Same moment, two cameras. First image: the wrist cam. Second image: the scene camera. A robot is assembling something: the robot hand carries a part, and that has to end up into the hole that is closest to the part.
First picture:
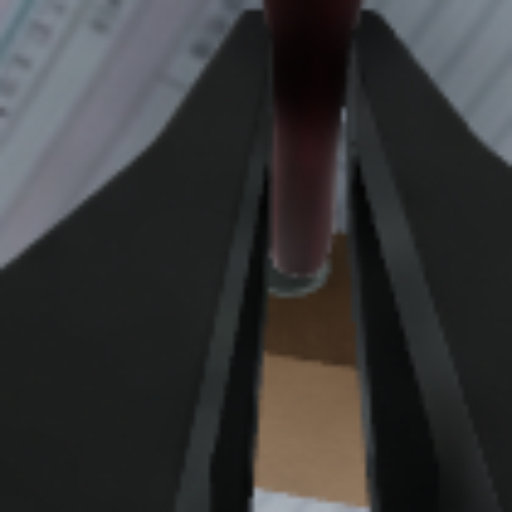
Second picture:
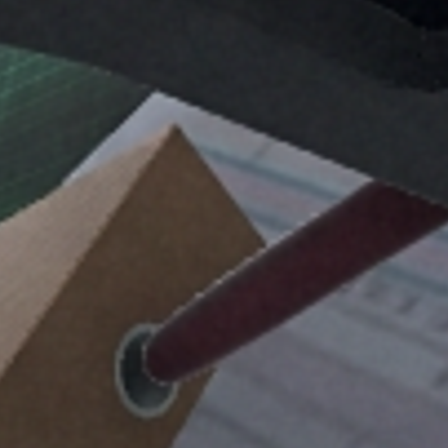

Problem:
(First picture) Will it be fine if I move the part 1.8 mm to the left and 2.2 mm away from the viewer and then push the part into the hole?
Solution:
No. Swing the part's rear end 12 degrees away from the viewer, pivoting on its leading end. Then make that move, and push it straight in.
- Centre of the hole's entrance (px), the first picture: x=286, y=267
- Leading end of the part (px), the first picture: x=299, y=264
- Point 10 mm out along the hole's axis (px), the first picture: x=287, y=229
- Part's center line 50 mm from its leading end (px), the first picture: x=307, y=92
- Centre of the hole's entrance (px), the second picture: x=148, y=370
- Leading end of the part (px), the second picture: x=156, y=362
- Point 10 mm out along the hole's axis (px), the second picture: x=210, y=348
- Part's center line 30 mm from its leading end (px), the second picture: x=335, y=247
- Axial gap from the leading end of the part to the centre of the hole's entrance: 4.3 mm
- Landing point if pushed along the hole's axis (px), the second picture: x=131, y=371
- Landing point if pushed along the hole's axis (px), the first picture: x=298, y=280
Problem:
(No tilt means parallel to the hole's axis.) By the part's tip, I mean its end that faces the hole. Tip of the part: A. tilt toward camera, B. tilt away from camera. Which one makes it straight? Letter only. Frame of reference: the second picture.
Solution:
A
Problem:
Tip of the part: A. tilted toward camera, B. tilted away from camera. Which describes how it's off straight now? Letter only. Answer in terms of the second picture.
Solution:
B
